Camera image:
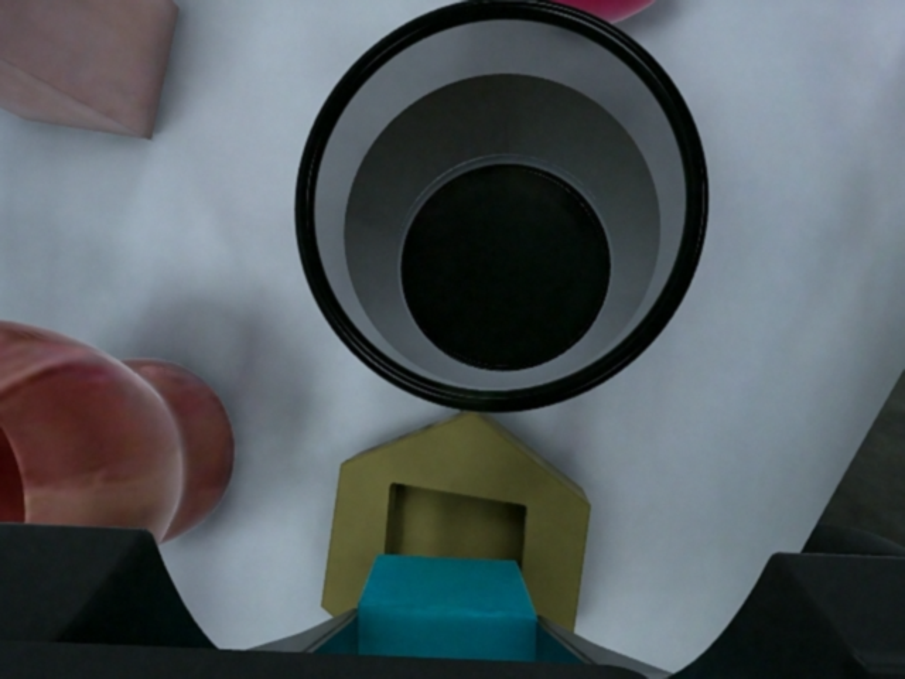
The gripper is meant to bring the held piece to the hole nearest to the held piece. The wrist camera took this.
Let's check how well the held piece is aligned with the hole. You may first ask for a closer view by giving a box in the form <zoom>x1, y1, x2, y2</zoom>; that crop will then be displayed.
<zoom>290, 379, 590, 679</zoom>
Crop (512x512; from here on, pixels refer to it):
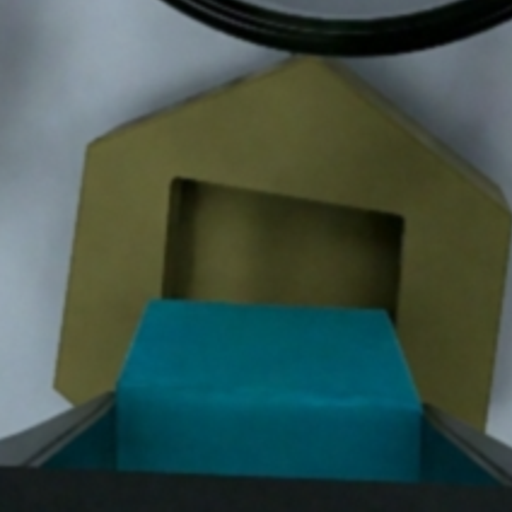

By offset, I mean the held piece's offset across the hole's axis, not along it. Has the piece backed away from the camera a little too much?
Yes

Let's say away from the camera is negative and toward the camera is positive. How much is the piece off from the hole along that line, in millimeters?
-11.8 mm

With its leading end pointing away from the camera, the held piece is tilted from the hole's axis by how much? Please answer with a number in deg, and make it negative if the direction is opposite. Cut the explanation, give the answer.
4

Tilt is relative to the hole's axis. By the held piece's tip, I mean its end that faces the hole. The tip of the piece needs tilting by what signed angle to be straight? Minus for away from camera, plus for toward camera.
+4°

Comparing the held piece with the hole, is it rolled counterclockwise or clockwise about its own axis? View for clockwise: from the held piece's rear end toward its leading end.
counterclockwise

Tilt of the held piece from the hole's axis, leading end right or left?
left

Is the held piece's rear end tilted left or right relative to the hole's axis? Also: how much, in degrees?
right, 8°
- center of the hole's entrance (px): (277, 304)
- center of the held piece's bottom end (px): (266, 413)
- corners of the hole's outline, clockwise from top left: (173, 176), (415, 216), (386, 437), (143, 390)
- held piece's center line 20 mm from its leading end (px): (270, 469)
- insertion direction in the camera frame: [0.11, 0.03, 0.99]
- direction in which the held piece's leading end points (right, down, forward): [-0.04, 0.05, 1.00]
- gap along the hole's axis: 20.1 mm
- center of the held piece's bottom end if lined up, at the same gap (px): (265, 344)
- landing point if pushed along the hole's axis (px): (279, 366)
